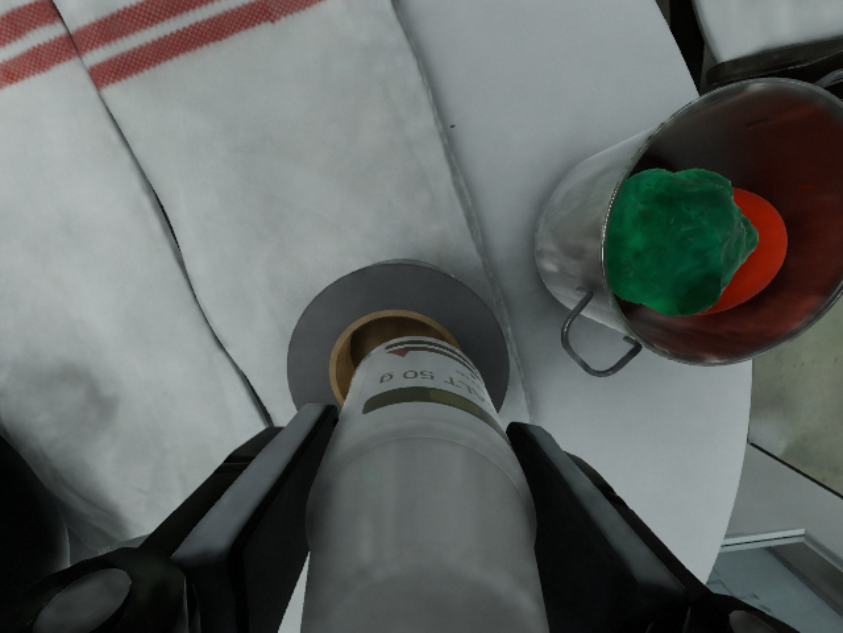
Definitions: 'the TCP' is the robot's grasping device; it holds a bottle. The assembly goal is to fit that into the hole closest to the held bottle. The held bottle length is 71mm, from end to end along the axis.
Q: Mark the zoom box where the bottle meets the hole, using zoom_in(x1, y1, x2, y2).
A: zoom_in(170, 160, 640, 630)
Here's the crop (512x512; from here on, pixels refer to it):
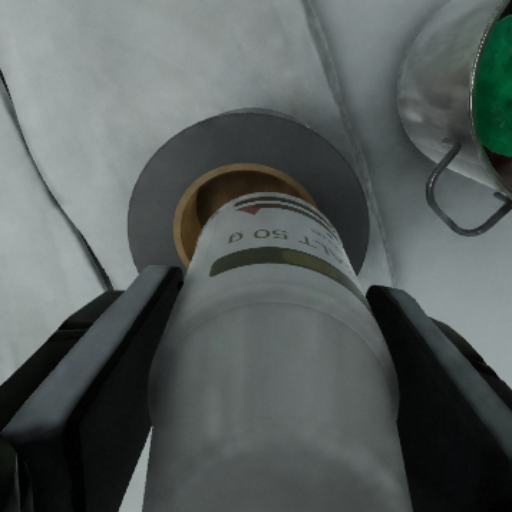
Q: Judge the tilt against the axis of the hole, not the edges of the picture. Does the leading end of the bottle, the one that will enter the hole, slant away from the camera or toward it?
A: away
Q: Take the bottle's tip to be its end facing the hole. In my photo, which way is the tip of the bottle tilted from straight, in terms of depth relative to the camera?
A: Away from the camera
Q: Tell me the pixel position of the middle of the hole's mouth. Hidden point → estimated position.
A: (249, 235)
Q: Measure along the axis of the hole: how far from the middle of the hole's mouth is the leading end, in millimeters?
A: 21 mm
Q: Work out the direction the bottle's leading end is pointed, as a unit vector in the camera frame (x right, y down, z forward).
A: [-0.02, -0.16, 0.99]
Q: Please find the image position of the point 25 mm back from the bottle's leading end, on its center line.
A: (271, 309)
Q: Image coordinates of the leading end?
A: (270, 262)
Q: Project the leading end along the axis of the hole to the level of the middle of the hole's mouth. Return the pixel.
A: (270, 234)
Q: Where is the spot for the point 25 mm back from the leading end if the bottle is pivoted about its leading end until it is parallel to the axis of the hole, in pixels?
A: (272, 315)
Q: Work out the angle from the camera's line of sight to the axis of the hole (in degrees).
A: 24 degrees
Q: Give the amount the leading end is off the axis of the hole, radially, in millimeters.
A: 8 mm
